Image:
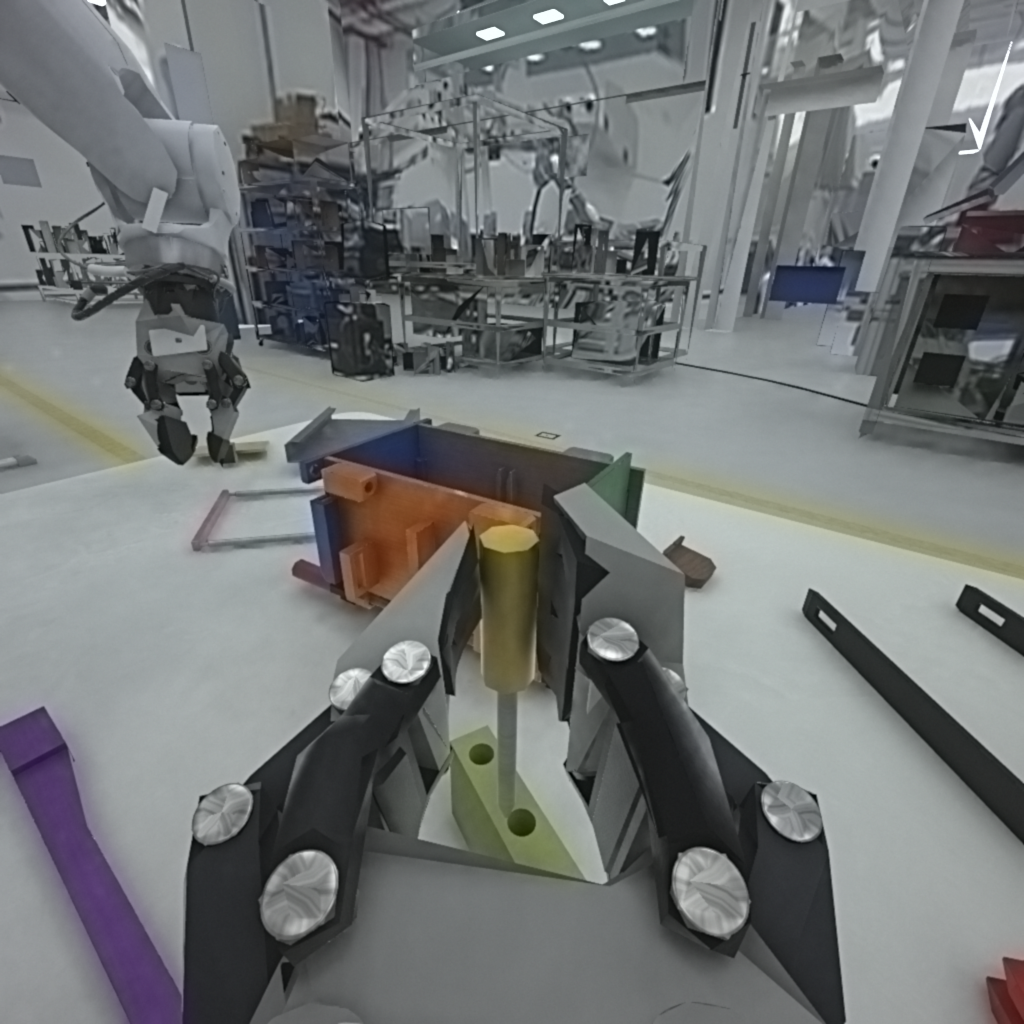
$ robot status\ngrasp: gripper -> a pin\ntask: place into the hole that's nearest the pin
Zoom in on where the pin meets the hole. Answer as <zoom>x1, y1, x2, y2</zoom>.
<zoom>410, 750, 580, 920</zoom>
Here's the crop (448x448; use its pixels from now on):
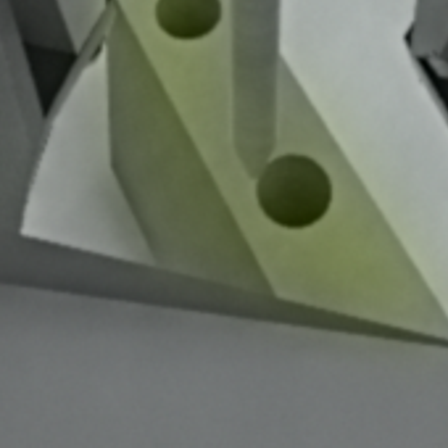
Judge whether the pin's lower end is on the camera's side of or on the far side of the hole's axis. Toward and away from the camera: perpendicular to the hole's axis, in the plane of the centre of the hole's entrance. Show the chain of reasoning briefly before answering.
Leading end at (253, 173), hole at (294, 190)
Gap along the axis ≈ 13.2 mm
Pushed straight in, it lands at (251, 238)
Its miss has a component of 50.9 px towards the camera
Scale that way ≈ 7.51 px/mm
Offset = 50.9 / 7.51 = 6.8 mm
So: Camera's side
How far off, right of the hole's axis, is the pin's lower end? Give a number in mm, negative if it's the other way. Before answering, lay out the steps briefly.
Leading end at (253, 173), hole at (294, 190)
Gap along the axis ≈ 13.2 mm
Pushed straight in, it lands at (251, 238)
Its miss has a component of 40.5 px left
Scale that way ≈ 7.57 px/mm
Offset = 40.5 / 7.57 = 5.4 mm
So: -5.4
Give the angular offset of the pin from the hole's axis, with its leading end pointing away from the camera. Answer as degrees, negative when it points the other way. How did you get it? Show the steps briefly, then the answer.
Leading end at (253, 173)
30 mm back along its center line: (255, 3)
If it were straight, that would be at (259, 7)
The difference has a component of 3.6 px away from the camera
At about 7.34 px/mm, that's 3.6 / 7.34 = 0.5 mm
Its back end leans asin(0.5 / 30) = 1° that way, so its leading end points towards the camera
So: -1
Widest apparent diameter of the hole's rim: 77 px
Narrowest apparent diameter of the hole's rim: 74 px
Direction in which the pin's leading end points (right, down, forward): [-0.01, 0.91, 0.42]
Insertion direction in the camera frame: [-0.03, 0.90, 0.43]
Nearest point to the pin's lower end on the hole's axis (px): (297, 125)
